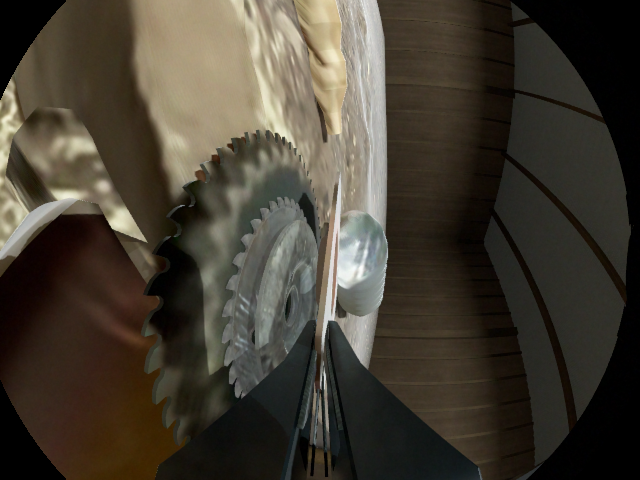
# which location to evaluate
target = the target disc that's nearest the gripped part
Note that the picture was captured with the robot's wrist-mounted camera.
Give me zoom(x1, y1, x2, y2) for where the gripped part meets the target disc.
zoom(130, 120, 490, 480)
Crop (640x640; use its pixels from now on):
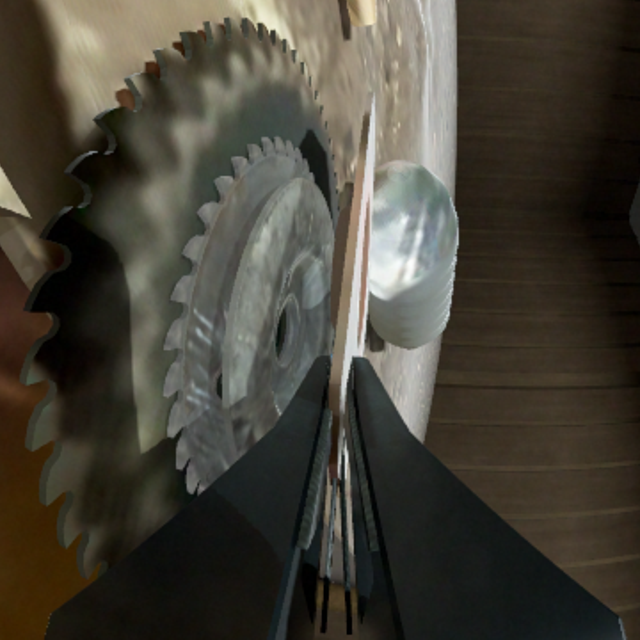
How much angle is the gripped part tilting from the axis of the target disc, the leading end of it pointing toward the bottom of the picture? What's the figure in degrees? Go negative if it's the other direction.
0
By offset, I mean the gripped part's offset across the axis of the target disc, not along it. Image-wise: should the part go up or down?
Down
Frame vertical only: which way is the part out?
Toward the top
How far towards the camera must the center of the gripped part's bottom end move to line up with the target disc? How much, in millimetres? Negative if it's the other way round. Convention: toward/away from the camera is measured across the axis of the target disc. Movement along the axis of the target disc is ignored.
13.4
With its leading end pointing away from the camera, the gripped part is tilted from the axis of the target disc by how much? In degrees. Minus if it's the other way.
-7
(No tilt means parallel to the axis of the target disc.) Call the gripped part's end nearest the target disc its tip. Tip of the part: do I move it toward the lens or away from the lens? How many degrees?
Away from the lens, 7°
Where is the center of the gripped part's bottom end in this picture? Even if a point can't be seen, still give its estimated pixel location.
(338, 269)
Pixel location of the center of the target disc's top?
(305, 327)
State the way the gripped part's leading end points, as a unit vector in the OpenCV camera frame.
[-0.99, -0.06, 0.11]
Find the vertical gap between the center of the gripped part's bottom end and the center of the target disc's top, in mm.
5.3
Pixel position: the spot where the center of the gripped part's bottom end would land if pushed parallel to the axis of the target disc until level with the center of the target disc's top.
(322, 268)
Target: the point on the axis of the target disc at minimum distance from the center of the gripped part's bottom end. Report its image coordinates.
(322, 329)
